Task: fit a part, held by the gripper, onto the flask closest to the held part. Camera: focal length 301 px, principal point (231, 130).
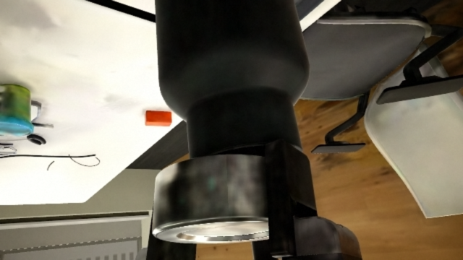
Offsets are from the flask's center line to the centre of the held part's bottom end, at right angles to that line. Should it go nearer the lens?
No
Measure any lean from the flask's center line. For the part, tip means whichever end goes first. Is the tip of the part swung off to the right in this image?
Yes.
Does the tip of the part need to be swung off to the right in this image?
No.
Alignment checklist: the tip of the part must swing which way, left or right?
left
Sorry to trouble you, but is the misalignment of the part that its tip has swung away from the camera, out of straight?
Yes
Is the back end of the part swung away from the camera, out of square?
No
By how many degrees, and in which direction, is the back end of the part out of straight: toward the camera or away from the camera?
7°, toward the camera
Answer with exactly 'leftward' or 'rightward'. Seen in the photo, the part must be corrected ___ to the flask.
rightward
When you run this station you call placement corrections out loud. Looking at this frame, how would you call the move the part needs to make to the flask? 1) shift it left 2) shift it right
2
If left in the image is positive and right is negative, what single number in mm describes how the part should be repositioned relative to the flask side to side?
-9.8 mm
